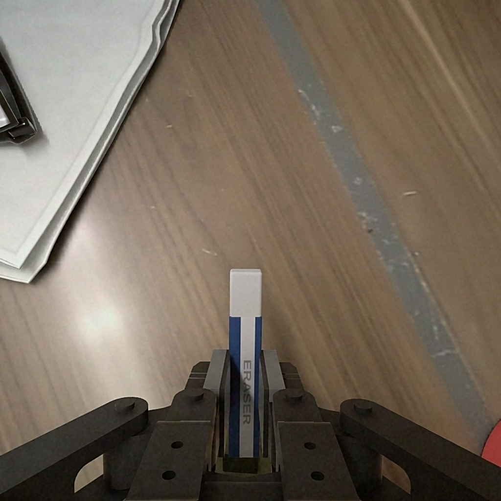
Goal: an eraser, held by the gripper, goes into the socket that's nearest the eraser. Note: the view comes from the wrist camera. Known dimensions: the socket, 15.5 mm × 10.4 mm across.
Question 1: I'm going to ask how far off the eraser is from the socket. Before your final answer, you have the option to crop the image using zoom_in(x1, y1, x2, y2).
zoom_in(170, 330, 310, 470)
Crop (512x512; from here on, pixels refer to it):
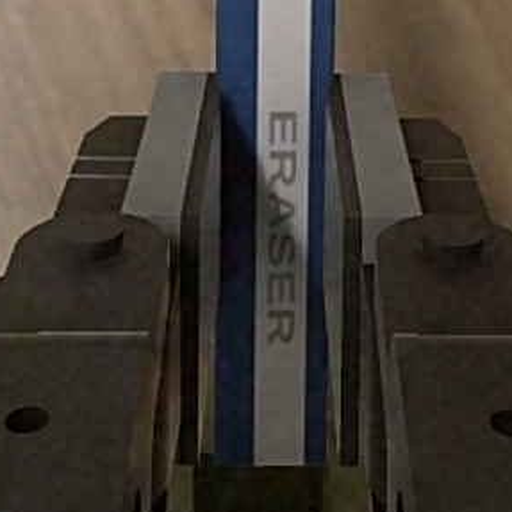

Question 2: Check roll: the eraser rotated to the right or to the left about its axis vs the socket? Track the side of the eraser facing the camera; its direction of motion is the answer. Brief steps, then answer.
Across its leading end, its midline runs from (214, 446) to (325, 445)
Matched to the socket, that would run from (214, 448) to (325, 444)
So it's rolled about 2° to the left
=> left

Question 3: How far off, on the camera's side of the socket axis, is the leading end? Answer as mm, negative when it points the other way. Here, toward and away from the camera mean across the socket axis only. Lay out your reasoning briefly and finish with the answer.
Leading end at (270, 446), socket at (263, 488)
Gap along the axis ≈ 3.8 mm
Pushed straight in, it lands at (265, 477)
Its miss has a component of 11.4 px further from the camera
Scale that way ≈ 6.13 px/mm
Offset = 11.4 / 6.13 = 1.9 mm
=> -1.9

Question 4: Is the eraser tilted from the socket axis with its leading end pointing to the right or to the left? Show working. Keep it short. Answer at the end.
Leading end at (270, 446)
50 mm back along its center line: (275, 14)
If it were straight, that would be at (329, 17)
The difference has a component of 54.0 px to the left
At about 9.42 px/mm, that's 54.0 / 9.42 = 5.7 mm
Its back end leans asin(5.7 / 50) = 7° that way, so its leading end points to the right
=> right

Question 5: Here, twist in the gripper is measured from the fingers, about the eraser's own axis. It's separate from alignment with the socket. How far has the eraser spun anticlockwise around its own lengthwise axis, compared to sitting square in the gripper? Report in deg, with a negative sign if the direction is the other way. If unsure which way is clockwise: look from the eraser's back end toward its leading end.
1

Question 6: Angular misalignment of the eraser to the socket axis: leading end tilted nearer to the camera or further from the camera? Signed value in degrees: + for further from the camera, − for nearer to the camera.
1

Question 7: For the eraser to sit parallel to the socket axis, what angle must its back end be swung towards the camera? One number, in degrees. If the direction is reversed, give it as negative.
-1

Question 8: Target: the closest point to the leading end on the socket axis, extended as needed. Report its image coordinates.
(267, 456)

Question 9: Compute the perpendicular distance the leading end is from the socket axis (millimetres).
1.9 mm
